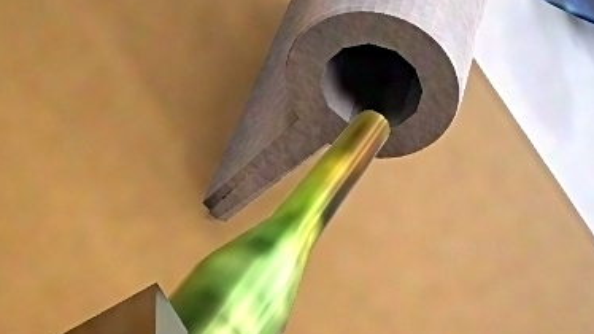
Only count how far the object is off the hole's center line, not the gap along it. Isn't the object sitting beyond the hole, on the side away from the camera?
No
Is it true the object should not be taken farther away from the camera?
No
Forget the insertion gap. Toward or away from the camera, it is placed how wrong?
Too much toward the camera
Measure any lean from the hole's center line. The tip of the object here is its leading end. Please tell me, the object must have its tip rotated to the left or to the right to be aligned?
To the left.
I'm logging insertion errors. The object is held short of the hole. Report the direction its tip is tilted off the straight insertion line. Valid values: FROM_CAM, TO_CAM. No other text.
FROM_CAM
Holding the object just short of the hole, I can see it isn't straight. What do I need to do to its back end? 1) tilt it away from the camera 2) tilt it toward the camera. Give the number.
1
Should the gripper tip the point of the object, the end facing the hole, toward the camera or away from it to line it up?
Toward the camera
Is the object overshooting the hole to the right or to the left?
right
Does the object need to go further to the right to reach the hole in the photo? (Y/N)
N
